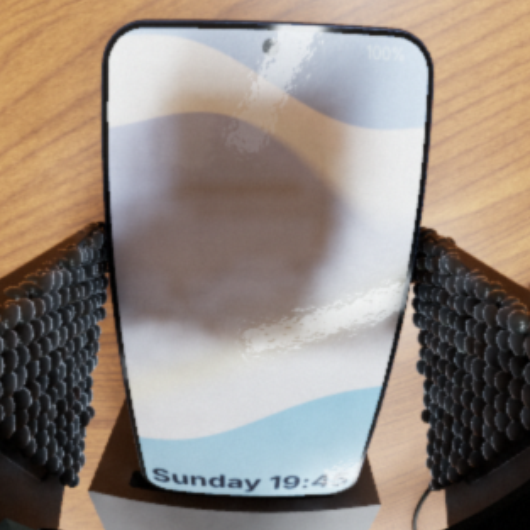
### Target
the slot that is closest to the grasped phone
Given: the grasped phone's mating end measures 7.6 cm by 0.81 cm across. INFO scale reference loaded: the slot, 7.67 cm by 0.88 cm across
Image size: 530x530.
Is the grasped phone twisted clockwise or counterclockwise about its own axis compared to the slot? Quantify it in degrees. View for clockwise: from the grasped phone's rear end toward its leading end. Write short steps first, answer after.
Across its leading end, its midline runs from (159, 482) to (339, 486)
Matched to the slot, that would run from (159, 482) to (339, 487)
So it's rolled about 0°
Answer: 0°

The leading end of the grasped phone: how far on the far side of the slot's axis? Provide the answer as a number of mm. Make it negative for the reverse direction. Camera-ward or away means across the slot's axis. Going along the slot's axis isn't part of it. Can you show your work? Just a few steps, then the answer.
Leading end at (249, 489), slot at (231, 489)
Gap along the axis ≈ 4.0 mm
Pushed straight in, it lands at (249, 494)
Its miss has a component of 4.2 px towards the camera
Scale that way ≈ 1.97 px/mm
Offset = 4.2 / 1.97 = 2.1 mm
Answer: -2.1

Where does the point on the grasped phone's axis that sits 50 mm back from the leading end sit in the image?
(254, 408)

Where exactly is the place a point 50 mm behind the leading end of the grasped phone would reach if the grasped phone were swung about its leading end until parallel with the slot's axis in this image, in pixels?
(254, 407)
